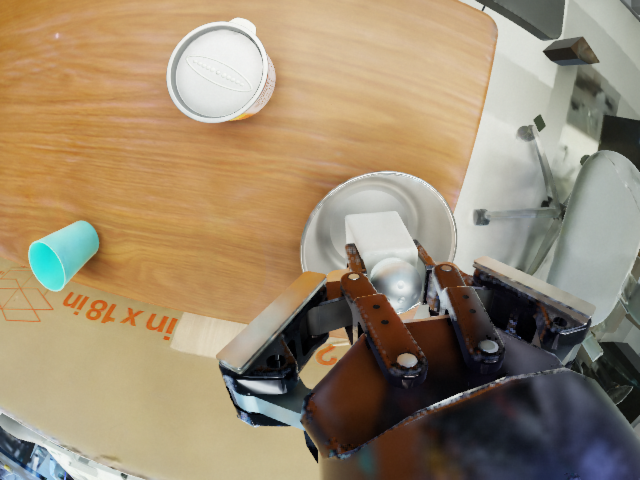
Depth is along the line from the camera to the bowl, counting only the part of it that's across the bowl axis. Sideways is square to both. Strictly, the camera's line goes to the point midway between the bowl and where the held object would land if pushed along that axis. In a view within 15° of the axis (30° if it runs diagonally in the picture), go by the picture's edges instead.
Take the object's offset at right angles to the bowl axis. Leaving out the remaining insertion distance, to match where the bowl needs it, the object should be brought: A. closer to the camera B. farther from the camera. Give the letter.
B

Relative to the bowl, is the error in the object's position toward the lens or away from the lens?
Toward the lens

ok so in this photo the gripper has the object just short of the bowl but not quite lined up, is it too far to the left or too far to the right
too far to the left

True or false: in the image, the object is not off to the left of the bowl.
False

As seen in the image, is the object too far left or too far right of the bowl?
Too far left

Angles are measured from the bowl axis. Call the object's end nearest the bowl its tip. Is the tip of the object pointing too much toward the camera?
No

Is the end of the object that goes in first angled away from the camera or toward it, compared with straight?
away
